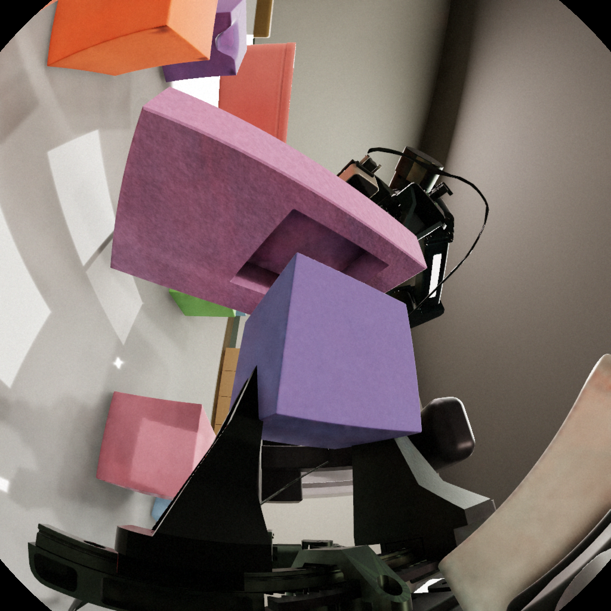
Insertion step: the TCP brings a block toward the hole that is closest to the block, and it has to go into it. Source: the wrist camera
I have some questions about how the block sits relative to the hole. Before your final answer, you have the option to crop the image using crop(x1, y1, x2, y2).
crop(100, 120, 470, 490)
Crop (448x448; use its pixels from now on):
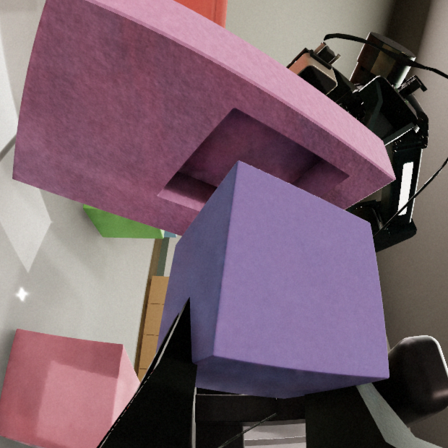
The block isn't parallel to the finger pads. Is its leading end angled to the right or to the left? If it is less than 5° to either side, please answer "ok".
ok
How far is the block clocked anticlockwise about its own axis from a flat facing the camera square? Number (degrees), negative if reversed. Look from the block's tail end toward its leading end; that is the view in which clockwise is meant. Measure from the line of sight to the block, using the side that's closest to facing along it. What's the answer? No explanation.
-31
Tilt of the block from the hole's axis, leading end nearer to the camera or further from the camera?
Further
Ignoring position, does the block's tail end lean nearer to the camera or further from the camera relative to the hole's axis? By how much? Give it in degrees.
Nearer, 6°
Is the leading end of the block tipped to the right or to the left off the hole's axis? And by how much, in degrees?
Right, 4°
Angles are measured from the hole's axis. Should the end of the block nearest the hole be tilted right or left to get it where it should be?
left
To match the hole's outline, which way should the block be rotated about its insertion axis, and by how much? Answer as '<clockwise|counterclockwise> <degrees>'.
clockwise 8
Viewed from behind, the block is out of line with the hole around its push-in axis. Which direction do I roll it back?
Clockwise
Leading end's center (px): (268, 234)
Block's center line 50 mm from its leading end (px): (264, 357)
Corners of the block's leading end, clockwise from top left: (238, 158), (373, 223), (287, 280), (175, 244)
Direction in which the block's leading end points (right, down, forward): [0.06, -0.81, 0.59]
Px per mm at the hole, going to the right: 2.2
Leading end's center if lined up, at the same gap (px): (253, 236)
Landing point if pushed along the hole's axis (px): (266, 184)
